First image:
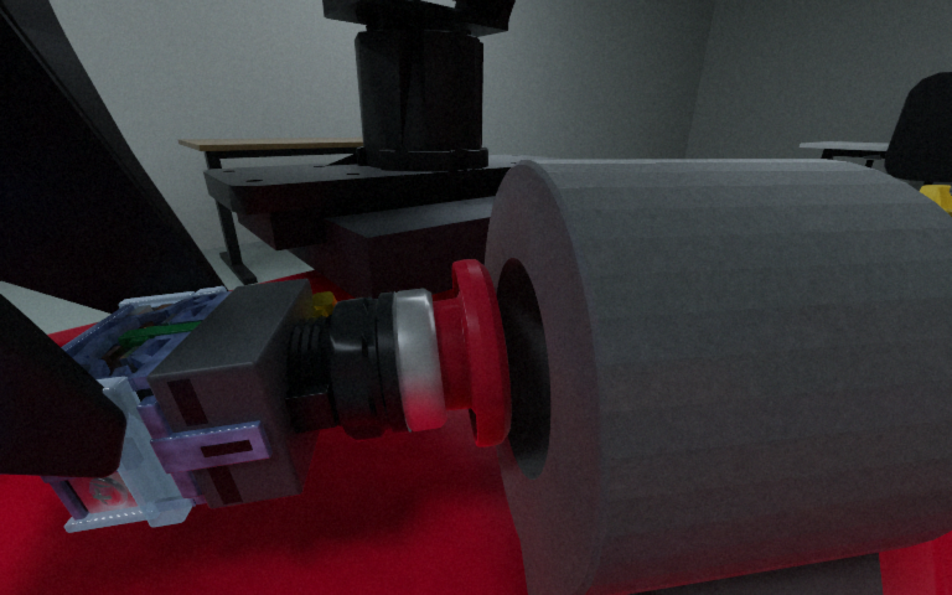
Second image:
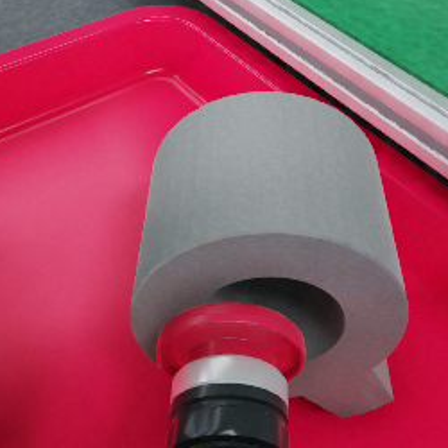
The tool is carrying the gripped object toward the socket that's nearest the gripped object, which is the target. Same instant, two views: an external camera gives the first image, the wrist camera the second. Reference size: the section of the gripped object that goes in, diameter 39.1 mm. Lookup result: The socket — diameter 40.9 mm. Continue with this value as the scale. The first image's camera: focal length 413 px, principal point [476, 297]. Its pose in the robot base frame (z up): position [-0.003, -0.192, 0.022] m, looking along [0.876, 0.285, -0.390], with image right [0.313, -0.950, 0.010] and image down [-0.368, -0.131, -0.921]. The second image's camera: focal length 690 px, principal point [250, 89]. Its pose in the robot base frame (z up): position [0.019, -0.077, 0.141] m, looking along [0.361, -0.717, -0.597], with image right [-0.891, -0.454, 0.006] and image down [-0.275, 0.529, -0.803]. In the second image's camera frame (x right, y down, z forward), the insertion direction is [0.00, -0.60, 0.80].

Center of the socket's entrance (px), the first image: [515, 364]
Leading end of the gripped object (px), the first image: [500, 347]
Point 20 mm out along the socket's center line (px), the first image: [410, 372]
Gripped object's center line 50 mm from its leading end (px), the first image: [259, 380]
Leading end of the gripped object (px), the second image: [231, 332]
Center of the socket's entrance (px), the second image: [269, 325]
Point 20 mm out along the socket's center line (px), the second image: [271, 396]
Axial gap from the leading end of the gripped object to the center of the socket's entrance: 1 mm
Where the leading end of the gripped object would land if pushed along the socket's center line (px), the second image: [232, 329]
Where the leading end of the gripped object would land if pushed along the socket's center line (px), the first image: [504, 346]

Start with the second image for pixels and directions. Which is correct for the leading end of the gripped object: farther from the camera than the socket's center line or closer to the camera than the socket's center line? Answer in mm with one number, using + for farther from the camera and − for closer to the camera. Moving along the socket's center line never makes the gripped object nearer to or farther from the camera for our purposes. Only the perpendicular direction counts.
2

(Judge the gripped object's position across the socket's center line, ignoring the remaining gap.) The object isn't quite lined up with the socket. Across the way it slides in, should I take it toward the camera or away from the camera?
toward

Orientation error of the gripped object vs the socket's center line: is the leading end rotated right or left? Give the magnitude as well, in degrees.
Right, 1°

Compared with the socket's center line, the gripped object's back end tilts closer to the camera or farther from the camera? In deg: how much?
Farther, 5°

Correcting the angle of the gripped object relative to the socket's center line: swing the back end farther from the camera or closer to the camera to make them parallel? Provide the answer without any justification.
Closer

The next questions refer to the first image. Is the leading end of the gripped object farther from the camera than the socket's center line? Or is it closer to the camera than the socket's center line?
Farther

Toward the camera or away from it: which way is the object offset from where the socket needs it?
Away

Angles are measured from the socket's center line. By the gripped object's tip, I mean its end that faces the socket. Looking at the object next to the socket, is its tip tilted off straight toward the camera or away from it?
Its tip is tilted off toward the camera.
